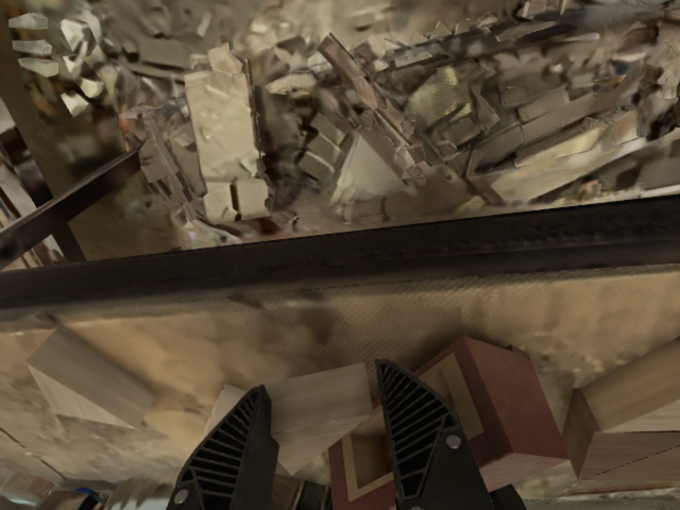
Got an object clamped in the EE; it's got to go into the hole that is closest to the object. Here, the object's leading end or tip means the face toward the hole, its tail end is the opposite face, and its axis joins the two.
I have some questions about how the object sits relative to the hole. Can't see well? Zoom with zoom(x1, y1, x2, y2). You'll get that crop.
zoom(230, 180, 560, 510)
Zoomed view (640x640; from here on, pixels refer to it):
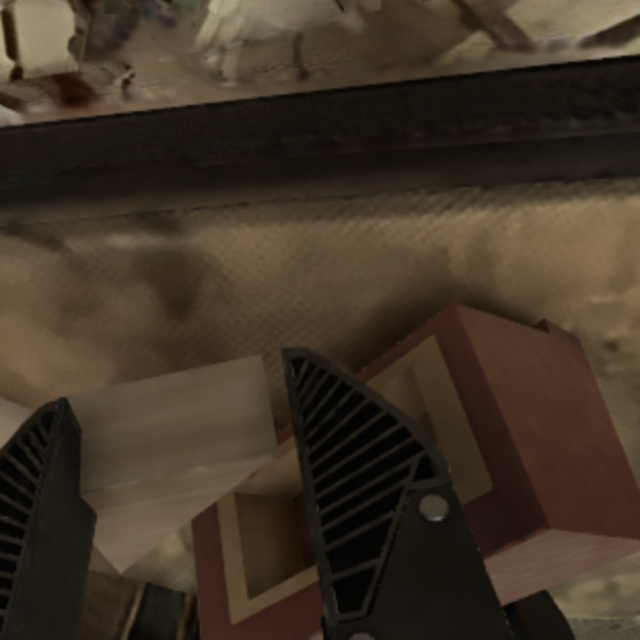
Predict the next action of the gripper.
Swing the object's tail end 2 degrees toward the bottom of the picture, pivoting on its leading end. Shift the object 20.7 mm to the near side. Then slide it straight in.
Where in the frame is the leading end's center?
(186, 470)
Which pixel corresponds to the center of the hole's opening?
(325, 490)
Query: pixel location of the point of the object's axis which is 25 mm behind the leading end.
(96, 453)
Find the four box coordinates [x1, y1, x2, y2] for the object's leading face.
[119, 354, 279, 574]
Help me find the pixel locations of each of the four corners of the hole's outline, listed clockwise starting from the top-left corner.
(233, 491), (411, 365), (455, 488), (248, 601)
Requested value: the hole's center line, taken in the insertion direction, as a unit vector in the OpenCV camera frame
[0.84, 0.32, 0.45]
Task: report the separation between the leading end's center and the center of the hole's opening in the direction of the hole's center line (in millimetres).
27.1 mm
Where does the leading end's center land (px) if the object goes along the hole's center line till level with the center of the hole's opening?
(273, 481)
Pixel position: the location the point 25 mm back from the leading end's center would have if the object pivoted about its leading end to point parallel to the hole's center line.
(95, 457)
